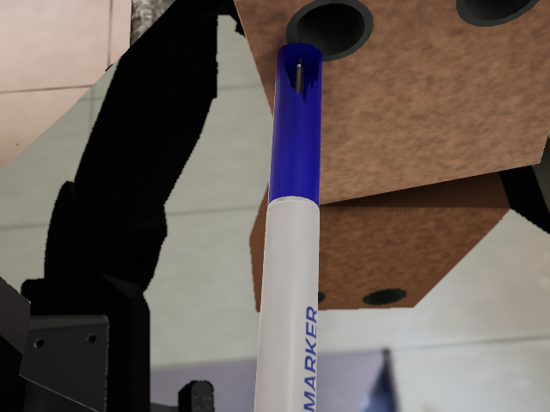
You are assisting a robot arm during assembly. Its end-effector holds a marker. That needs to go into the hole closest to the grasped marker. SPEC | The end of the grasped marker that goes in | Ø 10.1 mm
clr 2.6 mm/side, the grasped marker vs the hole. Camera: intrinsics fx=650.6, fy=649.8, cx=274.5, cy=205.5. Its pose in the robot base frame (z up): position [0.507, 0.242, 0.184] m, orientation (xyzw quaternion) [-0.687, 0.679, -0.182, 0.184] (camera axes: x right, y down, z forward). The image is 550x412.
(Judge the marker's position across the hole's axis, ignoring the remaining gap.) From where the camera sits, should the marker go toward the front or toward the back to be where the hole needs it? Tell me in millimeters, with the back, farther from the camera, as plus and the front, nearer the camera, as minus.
-5 mm

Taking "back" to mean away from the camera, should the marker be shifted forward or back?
forward

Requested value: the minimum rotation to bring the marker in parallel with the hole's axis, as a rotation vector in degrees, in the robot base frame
[0, 2, 9]

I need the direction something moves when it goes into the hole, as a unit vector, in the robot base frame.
[0.99, 0.12, 0.00]

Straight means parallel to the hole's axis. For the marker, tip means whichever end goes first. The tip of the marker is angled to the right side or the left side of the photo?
It is angled to the right side.

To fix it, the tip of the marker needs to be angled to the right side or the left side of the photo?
It needs to be angled to the left side.

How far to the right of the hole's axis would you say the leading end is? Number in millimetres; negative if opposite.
-7

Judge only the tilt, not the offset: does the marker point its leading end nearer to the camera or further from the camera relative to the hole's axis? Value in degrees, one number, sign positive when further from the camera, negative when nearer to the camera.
-0.4

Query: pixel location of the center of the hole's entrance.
[329, 30]

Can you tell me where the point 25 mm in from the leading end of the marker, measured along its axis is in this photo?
[295, 150]

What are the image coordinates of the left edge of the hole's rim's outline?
[294, 38]

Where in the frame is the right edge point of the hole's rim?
[365, 23]

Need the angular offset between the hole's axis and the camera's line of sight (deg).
46.1

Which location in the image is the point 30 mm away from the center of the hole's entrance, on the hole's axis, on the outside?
[352, 143]

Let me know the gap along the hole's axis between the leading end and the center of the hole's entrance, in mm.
1

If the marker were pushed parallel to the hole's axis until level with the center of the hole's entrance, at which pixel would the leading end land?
[299, 53]
